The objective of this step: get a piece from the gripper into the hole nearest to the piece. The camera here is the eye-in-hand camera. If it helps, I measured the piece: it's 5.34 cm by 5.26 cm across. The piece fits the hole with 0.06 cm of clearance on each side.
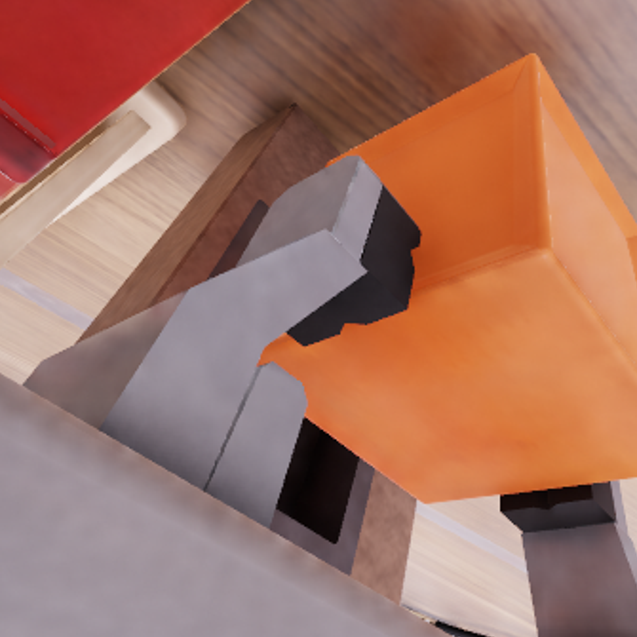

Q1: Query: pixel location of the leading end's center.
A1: (370, 320)

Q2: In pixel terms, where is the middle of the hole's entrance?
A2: (299, 376)

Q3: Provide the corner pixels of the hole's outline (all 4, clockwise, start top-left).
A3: (266, 230), (388, 344), (336, 546), (149, 430)

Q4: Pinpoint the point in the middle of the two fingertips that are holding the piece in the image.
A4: (469, 327)

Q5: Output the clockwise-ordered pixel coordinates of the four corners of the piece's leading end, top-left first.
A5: (325, 161), (449, 296), (423, 507), (226, 362)

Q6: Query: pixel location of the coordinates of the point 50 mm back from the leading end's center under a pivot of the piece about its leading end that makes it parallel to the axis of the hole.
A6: (590, 251)

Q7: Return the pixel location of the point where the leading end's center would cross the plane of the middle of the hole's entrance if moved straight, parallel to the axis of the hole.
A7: (274, 349)

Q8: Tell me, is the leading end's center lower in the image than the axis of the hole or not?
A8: no

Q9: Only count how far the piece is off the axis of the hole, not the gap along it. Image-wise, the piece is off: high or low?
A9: High

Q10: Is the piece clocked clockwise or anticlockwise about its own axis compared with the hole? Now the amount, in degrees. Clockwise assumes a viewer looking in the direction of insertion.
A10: anticlockwise, 1°

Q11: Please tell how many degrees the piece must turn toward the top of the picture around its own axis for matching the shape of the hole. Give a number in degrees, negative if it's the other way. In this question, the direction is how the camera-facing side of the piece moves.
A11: 1

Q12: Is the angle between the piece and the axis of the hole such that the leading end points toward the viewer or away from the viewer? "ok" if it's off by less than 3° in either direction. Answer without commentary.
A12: ok

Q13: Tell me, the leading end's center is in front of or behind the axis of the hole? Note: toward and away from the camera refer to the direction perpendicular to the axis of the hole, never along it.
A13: in front

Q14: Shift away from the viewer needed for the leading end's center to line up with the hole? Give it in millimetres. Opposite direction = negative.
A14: 6
